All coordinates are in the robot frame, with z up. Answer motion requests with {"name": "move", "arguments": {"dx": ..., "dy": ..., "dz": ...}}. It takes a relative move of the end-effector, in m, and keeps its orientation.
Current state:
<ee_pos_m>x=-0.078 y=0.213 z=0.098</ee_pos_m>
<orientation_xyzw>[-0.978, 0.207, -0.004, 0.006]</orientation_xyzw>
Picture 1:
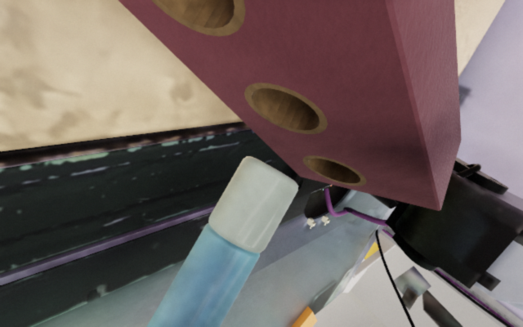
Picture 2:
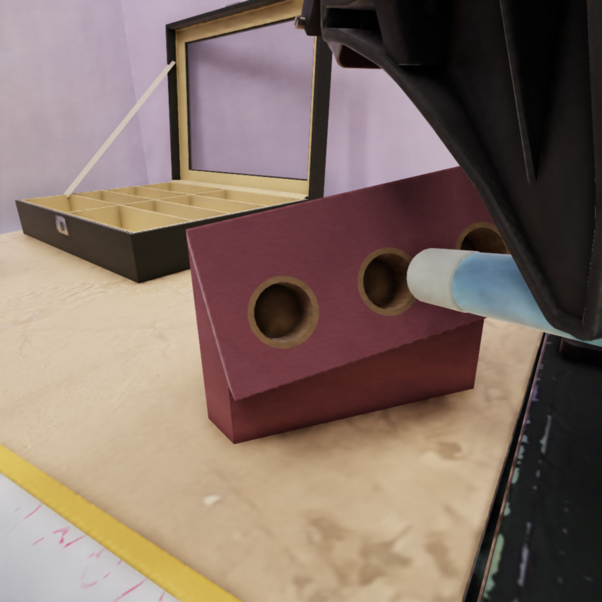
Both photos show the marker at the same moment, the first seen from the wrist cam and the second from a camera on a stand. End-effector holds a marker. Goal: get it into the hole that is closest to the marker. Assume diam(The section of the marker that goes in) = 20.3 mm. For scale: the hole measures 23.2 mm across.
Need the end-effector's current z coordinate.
0.098
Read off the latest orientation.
[-0.978, 0.207, -0.004, 0.006]
